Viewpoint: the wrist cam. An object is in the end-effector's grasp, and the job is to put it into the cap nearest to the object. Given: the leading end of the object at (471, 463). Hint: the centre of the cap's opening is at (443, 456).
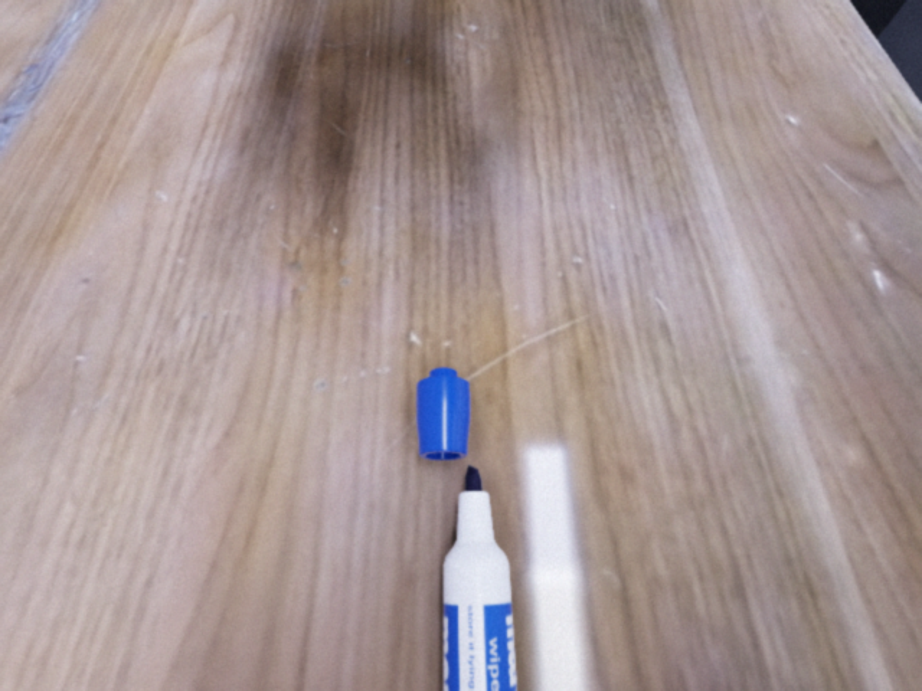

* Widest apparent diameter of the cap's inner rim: 34 px
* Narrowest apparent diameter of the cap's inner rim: 7 px
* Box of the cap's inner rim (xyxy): [426, 452, 460, 459]
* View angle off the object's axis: 79°
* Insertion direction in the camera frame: [-0.02, -0.90, 0.44]
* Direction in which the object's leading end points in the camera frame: [-0.02, -0.89, 0.45]
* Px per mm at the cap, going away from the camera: 0.7
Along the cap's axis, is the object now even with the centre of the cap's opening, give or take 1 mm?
No
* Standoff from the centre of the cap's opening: 3.0 mm
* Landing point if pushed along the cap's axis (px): (470, 454)
